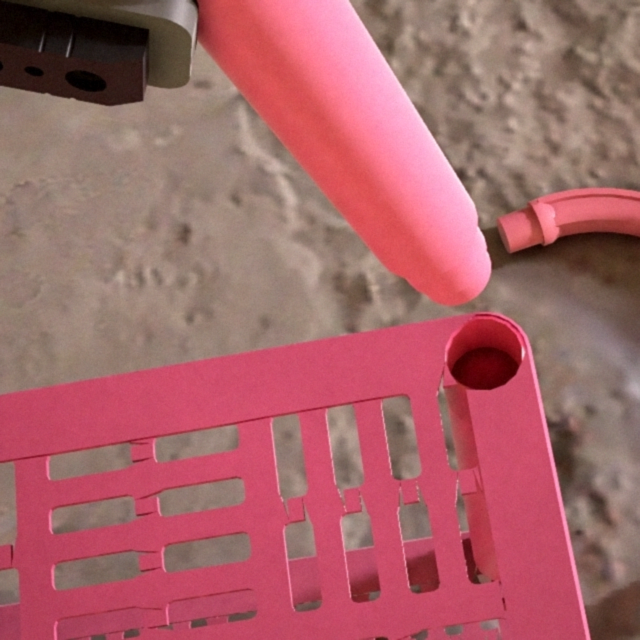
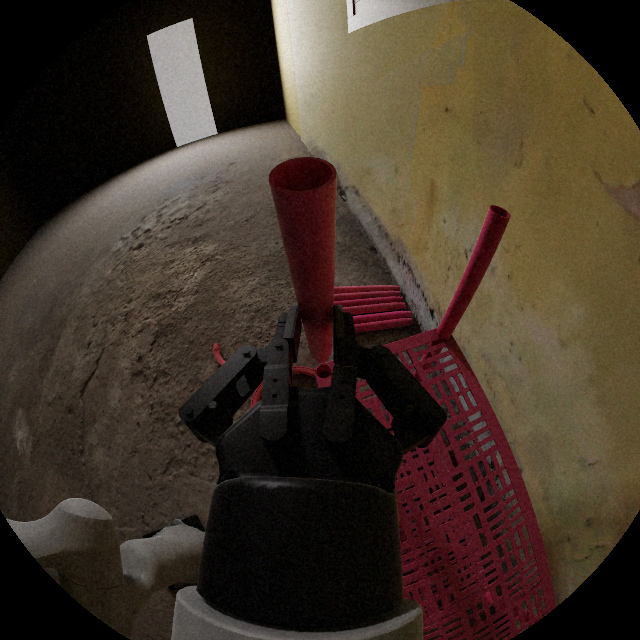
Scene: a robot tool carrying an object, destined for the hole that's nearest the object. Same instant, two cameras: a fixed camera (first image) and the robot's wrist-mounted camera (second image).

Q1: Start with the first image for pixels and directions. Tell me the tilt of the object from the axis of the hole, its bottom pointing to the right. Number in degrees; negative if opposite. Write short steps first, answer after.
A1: Bottom at (454, 271)
50 mm back along its center line: (388, 178)
If it were straight, that would be at (442, 170)
The difference has a component of 54.6 px to the left
At about 4.82 px/mm, that's 54.6 / 4.82 = 11.3 mm
Its upper end leans asin(11.3 / 50) = 13° that way, so its bottom points to the right
So: 13
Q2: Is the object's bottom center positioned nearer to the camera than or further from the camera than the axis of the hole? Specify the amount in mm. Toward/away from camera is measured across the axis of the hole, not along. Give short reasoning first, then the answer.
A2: The first image: bottom at (454, 271), hole at (483, 354)
The second image: bottom at (321, 355), hole at (323, 371)
Let g be the gap along the axis, d the offset away from the first image's camera, and s the offset to the right in the first image
s ≈ -5.1 mm
In the first image it looks 20.6 mm out along the axis: 0.36 g + 0.93 d + 0.02 s = 20.6
In the second image it looks 18.9 mm out along the axis: 0.42 g - 0.07 d + 0.91 s = 18.9
Solving: g = 56.1 mm, d = 0.5 mm
So: Further, 0.5 mm
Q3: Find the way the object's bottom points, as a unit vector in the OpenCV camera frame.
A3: [0.36, 0.36, 0.86]
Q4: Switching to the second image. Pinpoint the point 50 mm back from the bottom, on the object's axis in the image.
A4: (320, 343)
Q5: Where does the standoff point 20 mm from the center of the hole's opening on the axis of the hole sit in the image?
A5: (322, 365)
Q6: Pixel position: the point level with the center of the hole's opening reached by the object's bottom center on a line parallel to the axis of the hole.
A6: (324, 374)
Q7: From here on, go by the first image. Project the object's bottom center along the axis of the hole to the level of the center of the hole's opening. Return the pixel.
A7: (465, 354)
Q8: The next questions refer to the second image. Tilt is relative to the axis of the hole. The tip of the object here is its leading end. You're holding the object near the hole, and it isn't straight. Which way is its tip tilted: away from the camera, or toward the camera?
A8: away
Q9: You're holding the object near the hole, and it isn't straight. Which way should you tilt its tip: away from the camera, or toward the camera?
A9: toward
